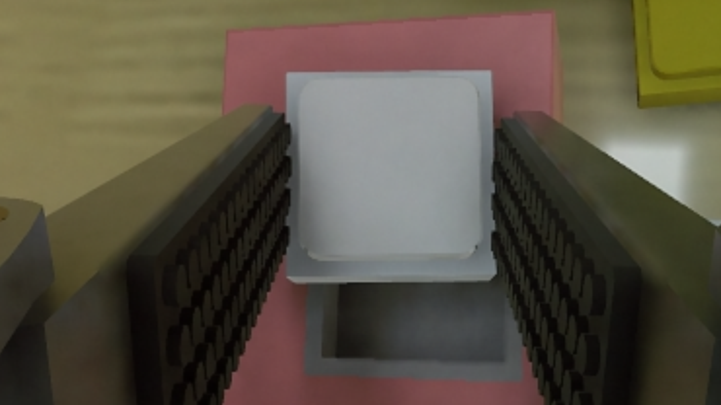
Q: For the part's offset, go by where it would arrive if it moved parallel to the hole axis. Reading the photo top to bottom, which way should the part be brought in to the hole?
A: Toward the bottom
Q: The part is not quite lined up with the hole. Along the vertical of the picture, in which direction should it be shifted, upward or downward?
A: Downward
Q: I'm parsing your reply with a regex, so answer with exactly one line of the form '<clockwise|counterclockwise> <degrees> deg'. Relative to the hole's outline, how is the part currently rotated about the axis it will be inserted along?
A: counterclockwise 3 deg
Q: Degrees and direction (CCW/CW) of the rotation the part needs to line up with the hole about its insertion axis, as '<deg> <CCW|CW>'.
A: 3 CW
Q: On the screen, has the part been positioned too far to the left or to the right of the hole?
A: It has been positioned too far to the left.
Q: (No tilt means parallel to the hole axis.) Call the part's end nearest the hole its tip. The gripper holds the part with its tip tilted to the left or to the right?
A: The tip is tilted to the left.
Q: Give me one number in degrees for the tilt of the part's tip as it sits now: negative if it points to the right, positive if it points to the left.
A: +13°
